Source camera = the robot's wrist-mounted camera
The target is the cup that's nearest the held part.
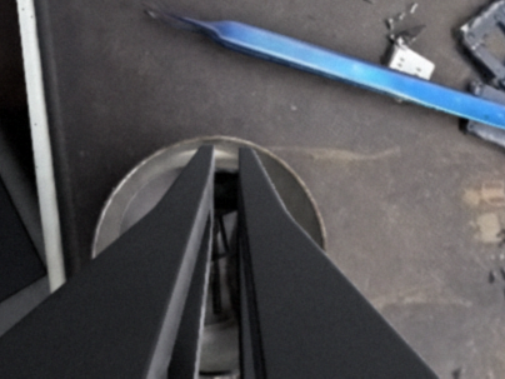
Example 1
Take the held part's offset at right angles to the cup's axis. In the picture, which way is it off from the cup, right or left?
right
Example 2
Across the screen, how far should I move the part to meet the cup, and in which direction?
3.5 mm to the left
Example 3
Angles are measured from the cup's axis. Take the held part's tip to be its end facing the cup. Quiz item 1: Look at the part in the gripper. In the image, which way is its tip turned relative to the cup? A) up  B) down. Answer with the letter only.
A
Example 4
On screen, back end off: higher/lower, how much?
Lower, 15°
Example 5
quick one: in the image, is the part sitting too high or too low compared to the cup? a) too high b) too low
a
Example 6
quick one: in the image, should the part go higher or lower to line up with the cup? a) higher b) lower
b
